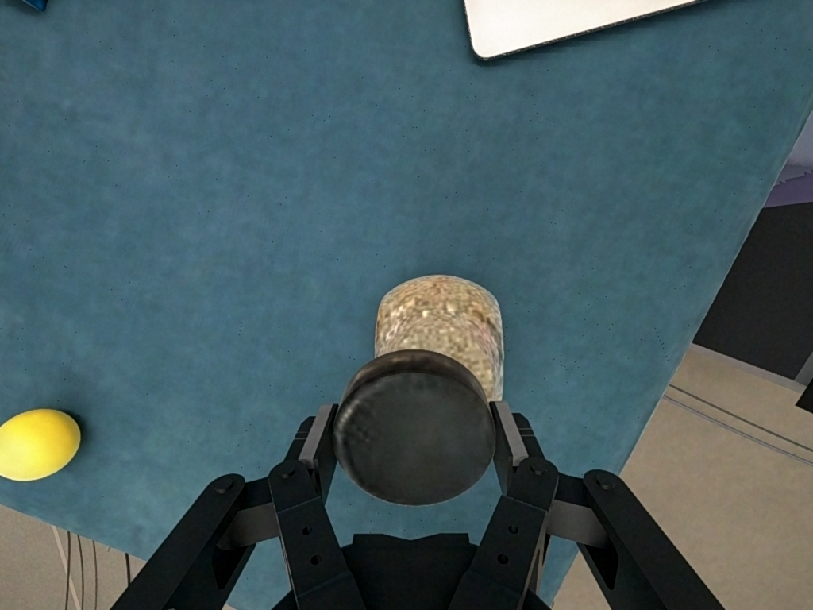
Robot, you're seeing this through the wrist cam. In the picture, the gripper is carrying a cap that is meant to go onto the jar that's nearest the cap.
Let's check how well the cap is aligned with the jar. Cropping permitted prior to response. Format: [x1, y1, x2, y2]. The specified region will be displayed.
[300, 290, 580, 570]
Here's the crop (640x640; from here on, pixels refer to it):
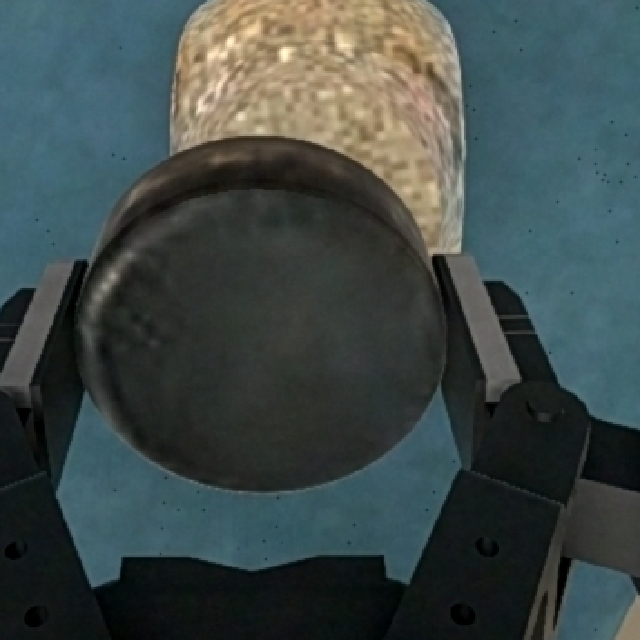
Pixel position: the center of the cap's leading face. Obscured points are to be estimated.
(260, 287)
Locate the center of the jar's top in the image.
(315, 212)
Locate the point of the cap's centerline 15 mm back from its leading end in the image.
(259, 337)
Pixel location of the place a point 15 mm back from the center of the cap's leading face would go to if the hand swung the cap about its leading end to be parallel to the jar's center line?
(255, 322)
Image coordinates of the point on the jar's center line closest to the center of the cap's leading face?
(315, 251)
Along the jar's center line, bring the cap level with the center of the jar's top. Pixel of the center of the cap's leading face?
(266, 244)
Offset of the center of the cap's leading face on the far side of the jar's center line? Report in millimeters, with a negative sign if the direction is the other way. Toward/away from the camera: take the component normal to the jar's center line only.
8
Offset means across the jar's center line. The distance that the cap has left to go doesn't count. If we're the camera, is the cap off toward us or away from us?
away from us
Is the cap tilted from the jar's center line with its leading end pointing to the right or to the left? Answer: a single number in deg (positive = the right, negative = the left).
-4
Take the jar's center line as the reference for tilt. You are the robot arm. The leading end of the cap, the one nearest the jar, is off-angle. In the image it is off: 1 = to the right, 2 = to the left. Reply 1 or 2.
2
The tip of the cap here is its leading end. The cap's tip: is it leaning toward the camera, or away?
toward
